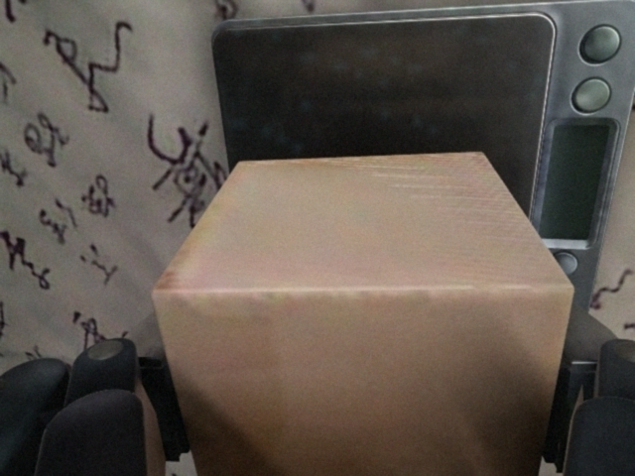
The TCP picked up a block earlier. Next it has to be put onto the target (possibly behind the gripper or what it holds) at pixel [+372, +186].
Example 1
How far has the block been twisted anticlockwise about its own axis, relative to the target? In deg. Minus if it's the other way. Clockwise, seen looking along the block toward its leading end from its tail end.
0
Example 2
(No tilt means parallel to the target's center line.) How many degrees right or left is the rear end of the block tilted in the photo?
8° right.
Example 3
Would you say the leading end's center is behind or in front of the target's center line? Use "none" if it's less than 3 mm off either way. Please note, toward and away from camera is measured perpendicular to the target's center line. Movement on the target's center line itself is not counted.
behind
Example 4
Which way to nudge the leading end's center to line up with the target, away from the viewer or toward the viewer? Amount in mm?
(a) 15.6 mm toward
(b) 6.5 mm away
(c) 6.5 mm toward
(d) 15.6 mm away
c
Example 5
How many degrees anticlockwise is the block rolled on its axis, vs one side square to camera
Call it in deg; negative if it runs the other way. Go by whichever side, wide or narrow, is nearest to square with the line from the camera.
+2
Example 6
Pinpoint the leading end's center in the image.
(361, 261)
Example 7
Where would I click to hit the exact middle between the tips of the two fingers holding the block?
(361, 295)
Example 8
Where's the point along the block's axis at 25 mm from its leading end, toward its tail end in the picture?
(360, 316)
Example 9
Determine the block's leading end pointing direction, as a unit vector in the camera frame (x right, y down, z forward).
[0.08, -0.46, 0.88]
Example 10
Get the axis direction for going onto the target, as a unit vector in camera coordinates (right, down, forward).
[0.22, -0.44, 0.87]
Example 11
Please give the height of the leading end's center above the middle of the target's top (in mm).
37.8
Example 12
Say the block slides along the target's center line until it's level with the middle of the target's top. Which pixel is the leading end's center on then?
(377, 206)
